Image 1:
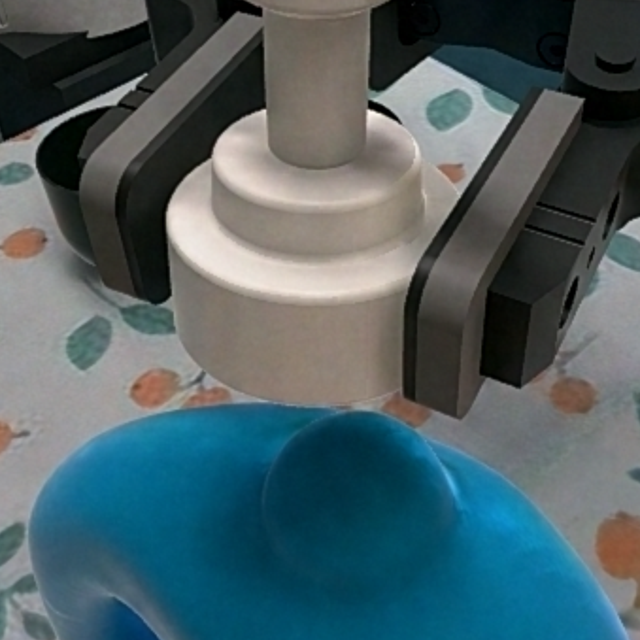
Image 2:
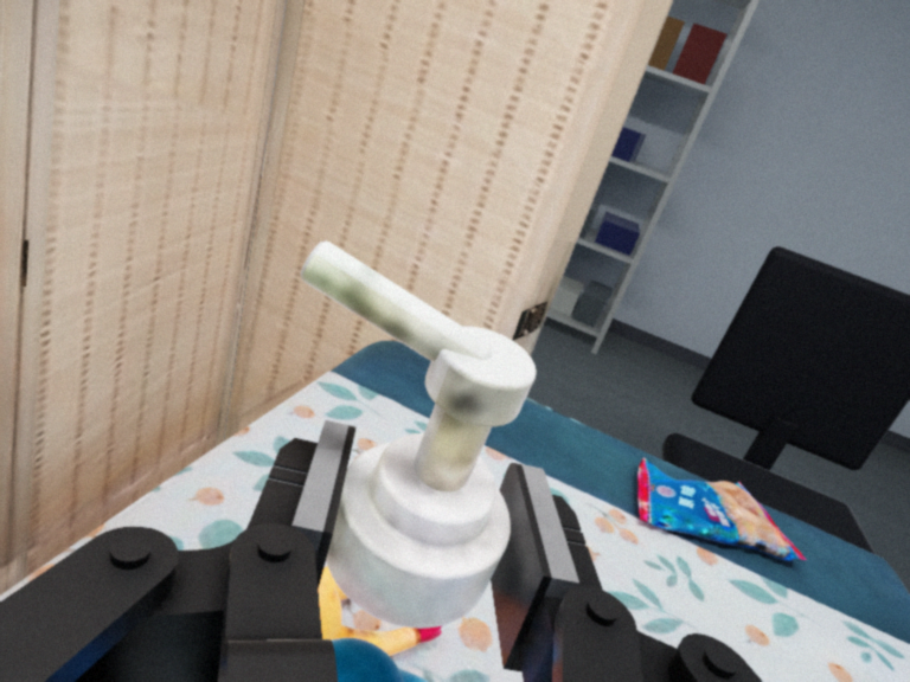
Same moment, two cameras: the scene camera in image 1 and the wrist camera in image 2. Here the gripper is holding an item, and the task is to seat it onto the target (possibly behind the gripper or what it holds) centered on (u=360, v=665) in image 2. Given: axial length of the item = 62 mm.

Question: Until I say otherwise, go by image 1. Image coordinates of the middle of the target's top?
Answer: (352, 447)
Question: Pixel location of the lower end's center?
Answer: (317, 311)
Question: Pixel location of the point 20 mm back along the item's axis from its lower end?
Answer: (316, 178)
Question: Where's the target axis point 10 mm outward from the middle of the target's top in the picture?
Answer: (349, 404)
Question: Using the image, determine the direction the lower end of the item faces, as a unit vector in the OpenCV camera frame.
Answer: [-0.01, 0.81, 0.59]
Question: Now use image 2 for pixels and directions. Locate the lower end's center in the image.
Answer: (407, 553)
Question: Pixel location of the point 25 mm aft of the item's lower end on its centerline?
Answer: (441, 469)
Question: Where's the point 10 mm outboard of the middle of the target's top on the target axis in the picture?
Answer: (371, 634)
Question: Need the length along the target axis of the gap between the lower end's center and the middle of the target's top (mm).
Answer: 31.4
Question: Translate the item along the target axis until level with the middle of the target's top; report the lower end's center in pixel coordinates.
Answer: (368, 653)
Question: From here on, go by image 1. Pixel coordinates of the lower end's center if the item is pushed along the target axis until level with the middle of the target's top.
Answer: (331, 461)
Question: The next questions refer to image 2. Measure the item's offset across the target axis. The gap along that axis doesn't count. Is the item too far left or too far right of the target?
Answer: right
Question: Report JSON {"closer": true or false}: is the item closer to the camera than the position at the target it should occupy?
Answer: {"closer": false}
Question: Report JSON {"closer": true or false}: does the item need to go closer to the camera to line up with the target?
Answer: {"closer": true}
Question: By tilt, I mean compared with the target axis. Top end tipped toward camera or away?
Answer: toward
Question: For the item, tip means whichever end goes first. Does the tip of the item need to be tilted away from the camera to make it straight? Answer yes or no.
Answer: no
